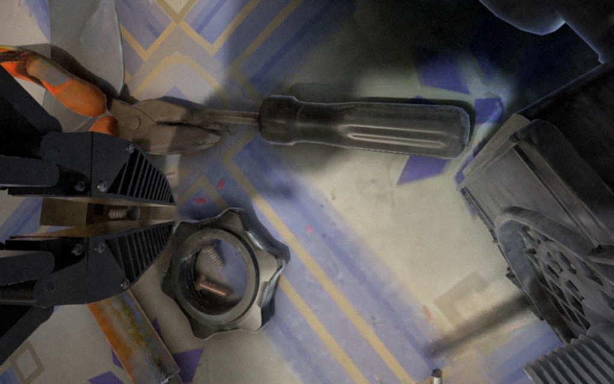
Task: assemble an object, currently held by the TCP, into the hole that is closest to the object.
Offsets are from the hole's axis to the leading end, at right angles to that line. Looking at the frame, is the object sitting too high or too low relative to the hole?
Too low
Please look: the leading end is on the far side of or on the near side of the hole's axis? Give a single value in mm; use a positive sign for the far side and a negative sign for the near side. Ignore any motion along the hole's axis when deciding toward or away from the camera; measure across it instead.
4.9
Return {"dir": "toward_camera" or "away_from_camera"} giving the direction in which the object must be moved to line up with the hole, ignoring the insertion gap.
{"dir": "toward_camera"}
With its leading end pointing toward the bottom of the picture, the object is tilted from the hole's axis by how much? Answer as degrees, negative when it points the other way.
3
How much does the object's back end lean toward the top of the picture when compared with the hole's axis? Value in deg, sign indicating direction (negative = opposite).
3
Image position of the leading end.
[108, 213]
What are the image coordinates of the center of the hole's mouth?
[99, 209]
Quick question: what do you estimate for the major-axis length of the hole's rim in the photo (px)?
13 px
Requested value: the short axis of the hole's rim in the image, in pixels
11 px
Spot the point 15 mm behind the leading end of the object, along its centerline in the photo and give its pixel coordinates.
[135, 212]
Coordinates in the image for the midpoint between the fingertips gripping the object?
[149, 213]
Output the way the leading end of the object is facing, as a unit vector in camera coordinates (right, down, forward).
[-0.98, 0.05, 0.19]
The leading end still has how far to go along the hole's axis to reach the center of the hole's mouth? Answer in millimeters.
1.0 mm
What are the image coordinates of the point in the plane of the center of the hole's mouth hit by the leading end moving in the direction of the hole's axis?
[107, 213]
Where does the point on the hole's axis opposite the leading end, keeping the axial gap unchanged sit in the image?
[100, 209]
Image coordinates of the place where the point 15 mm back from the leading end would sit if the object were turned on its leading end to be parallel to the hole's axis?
[133, 214]
